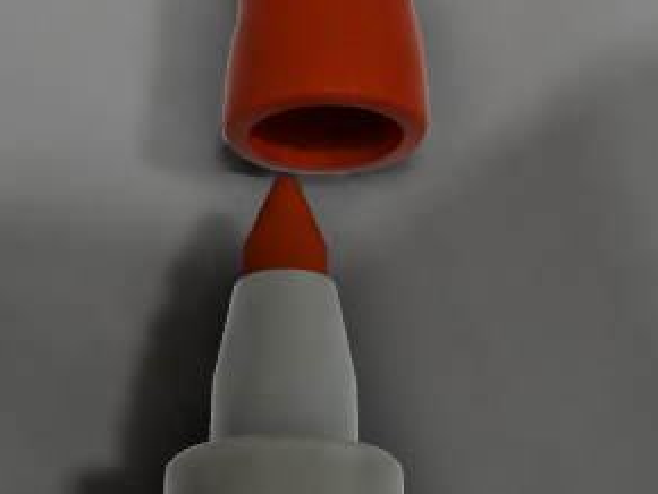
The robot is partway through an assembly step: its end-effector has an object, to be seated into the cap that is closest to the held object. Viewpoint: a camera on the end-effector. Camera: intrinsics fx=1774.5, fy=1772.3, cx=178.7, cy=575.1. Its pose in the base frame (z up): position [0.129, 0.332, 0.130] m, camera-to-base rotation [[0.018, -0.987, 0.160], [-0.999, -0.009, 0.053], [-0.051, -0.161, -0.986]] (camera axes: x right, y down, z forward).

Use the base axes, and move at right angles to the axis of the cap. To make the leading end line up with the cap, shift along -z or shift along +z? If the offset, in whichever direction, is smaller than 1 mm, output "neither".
neither
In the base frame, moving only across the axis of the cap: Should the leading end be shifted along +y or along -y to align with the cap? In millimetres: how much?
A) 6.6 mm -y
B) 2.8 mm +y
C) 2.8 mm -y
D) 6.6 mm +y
C
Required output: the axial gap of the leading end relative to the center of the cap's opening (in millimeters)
2.9 mm
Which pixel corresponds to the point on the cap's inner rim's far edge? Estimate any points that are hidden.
(324, 167)
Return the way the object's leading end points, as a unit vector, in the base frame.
[1.00, 0.00, -0.06]
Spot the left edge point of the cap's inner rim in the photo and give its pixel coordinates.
(247, 138)
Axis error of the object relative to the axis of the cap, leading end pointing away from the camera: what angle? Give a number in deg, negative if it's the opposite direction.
3.5
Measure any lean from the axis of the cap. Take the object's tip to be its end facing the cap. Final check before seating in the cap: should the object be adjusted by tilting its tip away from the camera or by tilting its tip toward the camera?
It should be adjusted by tilting its tip 3.5° toward the camera.
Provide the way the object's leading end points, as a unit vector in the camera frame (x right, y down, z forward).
[0.02, -0.98, 0.22]
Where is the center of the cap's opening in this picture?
(325, 137)
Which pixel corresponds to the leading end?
(285, 175)
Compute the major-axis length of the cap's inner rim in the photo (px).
156 px
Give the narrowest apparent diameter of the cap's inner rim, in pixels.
62 px
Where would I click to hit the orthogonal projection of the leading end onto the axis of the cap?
(325, 176)
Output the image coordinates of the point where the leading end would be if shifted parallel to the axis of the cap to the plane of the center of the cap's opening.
(286, 137)
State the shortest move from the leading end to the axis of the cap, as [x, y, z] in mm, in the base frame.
[0.0, -2.8, -0.1]
